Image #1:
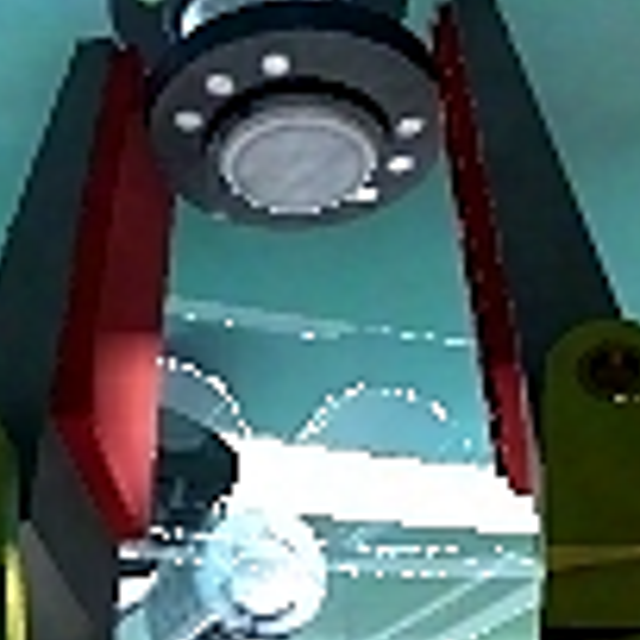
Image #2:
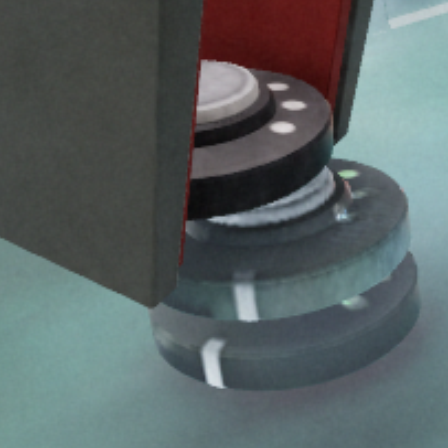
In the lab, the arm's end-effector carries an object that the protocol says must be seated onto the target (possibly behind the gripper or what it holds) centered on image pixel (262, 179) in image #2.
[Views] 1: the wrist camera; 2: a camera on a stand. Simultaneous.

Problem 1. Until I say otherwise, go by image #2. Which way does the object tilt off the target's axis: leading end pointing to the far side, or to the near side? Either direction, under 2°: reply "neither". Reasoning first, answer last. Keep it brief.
Leading end at (193, 153)
10 mm back along its center line: (186, 82)
If it were straight, that would be at (180, 81)
The difference has a component of 1.5 px to the near side
At about 2.43 px/mm, that's 1.5 / 2.43 = 0.6 mm
Its rear end leans asin(0.6 / 10) = 3° that way, so its leading end points to the far side
=> Far side
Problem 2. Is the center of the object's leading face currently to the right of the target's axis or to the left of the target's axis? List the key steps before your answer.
Leading end at (193, 153), target at (262, 179)
Gap along the axis ≈ 4.2 mm
Pushed straight on, it lands at (198, 182)
Its miss has a component of 63.5 px left
Scale that way ≈ 7.72 px/mm
Offset = 63.5 / 7.72 = 8.2 mm
=> Left
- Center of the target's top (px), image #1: (259, 39)
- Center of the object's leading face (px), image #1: (295, 105)
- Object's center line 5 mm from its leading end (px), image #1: (297, 137)
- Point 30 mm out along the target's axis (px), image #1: (271, 262)
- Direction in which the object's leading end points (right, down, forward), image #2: [0.07, 0.93, 0.37]
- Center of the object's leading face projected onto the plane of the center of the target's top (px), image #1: (293, 78)
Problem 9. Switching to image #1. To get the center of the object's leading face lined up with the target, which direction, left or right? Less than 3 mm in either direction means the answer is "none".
Left
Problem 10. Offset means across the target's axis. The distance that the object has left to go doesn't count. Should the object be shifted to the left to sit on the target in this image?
Yes
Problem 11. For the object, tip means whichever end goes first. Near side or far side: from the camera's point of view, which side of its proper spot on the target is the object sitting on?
Far side
